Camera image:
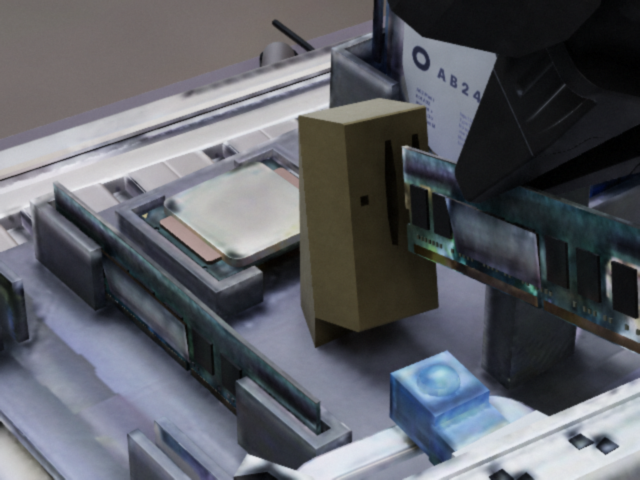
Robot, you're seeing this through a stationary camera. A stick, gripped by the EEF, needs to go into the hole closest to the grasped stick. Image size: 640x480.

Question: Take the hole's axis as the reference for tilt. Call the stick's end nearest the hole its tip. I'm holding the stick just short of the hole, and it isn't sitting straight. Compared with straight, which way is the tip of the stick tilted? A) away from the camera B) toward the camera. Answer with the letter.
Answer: A
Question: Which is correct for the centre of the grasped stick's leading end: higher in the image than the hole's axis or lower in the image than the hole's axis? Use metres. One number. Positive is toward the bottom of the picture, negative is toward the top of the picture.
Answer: 0.0003
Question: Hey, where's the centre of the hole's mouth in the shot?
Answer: (391, 193)
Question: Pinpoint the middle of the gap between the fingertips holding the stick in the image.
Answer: (478, 194)
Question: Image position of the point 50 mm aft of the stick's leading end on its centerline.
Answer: (496, 233)
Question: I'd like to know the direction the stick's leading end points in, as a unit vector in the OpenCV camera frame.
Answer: [-0.42, -0.20, 0.89]
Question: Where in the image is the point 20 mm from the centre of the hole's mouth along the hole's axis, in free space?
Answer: (436, 204)
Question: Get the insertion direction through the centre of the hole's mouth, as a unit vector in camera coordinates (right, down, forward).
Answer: [-0.59, -0.16, 0.79]
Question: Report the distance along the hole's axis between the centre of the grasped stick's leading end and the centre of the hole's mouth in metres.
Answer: 0.0069 m
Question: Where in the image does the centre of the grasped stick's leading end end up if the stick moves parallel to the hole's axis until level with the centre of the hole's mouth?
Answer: (392, 195)
